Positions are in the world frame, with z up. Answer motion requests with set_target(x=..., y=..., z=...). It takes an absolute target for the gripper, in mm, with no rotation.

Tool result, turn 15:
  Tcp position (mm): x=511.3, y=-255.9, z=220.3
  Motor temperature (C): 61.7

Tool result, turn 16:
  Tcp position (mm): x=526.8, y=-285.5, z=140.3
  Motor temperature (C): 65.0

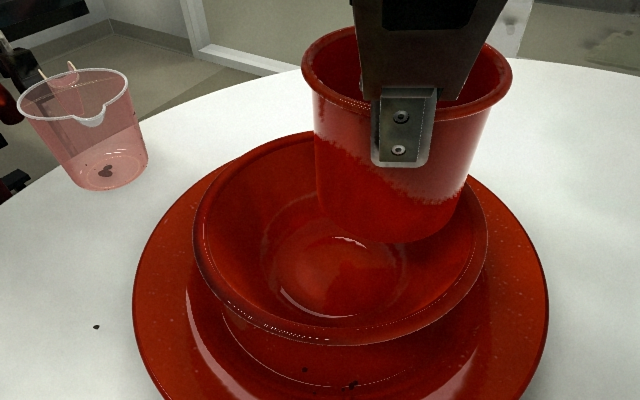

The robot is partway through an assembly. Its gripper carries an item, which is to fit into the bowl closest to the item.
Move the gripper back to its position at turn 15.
set_target(x=511.3, y=-255.9, z=220.3)
